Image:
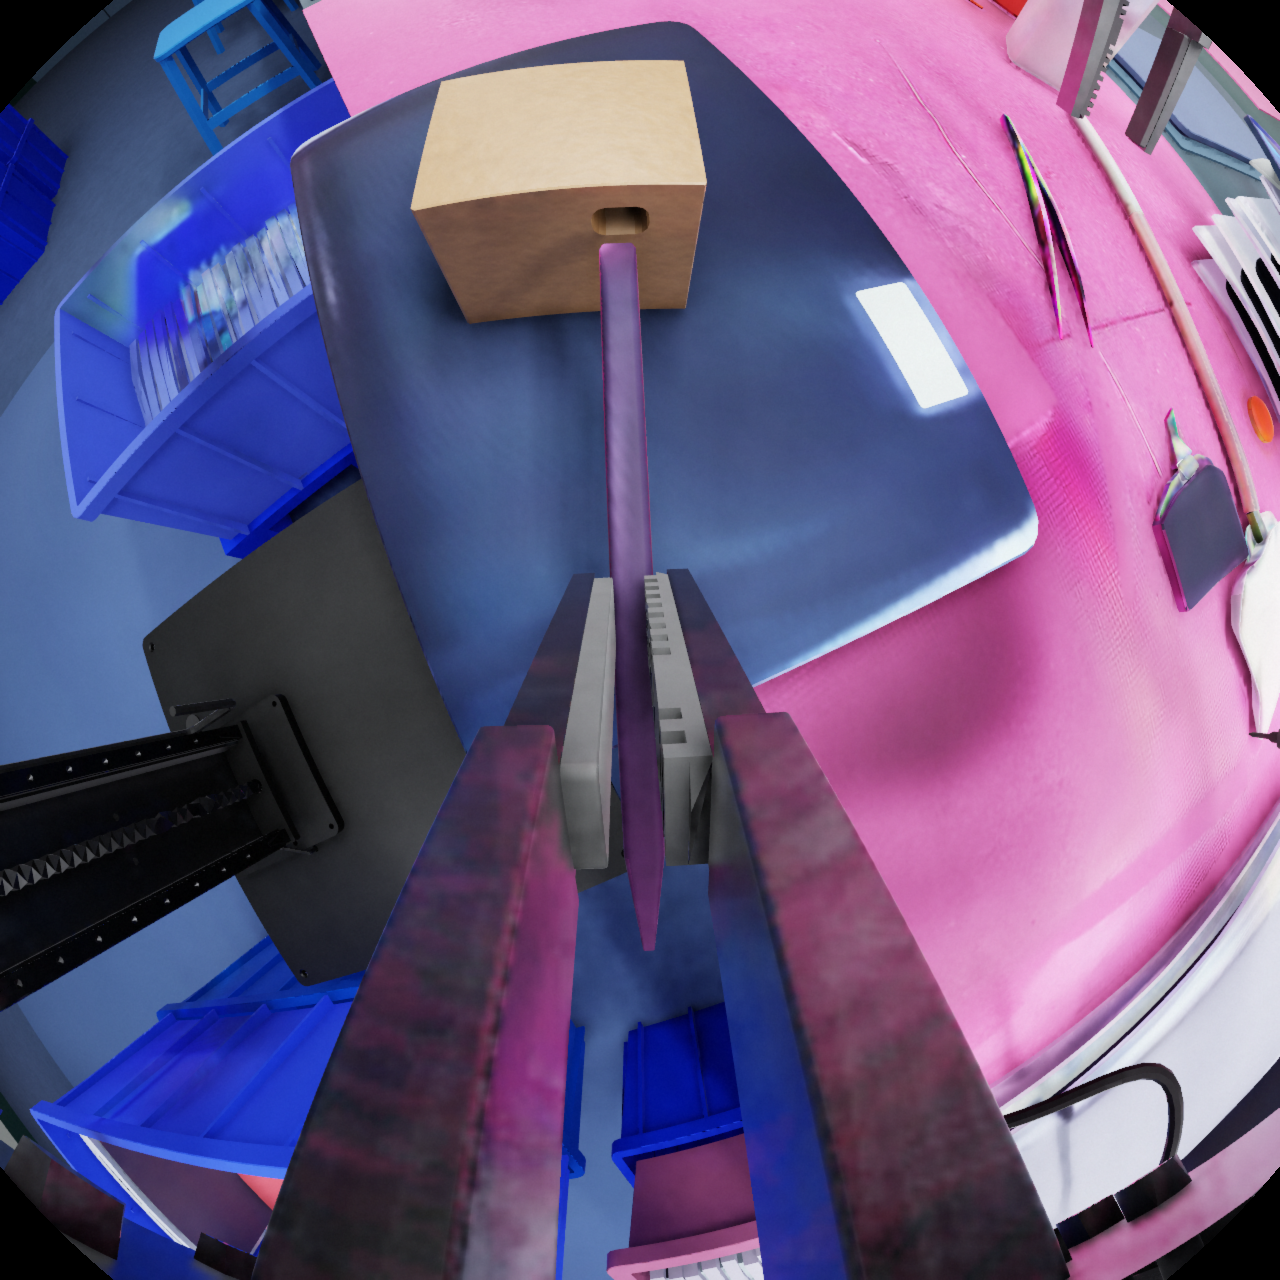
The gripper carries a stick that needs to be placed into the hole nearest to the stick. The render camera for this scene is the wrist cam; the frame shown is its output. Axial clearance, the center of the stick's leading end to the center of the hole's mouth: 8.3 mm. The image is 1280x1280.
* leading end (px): (617, 244)
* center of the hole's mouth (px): (620, 221)
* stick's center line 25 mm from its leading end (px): (621, 347)
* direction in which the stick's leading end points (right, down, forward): [-0.05, -1.00, -0.02]
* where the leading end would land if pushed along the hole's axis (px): (616, 216)
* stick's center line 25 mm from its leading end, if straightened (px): (622, 345)
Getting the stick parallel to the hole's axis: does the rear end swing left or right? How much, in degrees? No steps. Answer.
0°
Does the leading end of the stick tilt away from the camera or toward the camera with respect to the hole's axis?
toward
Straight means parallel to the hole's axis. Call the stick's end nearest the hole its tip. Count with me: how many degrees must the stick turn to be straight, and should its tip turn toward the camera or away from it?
2 degrees, away from the camera.
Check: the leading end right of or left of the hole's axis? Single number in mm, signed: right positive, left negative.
-0.9
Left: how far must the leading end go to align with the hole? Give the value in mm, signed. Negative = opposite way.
-0.9
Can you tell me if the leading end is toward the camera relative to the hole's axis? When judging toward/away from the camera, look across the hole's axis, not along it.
yes
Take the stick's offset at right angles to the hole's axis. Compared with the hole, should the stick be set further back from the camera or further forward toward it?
Further back
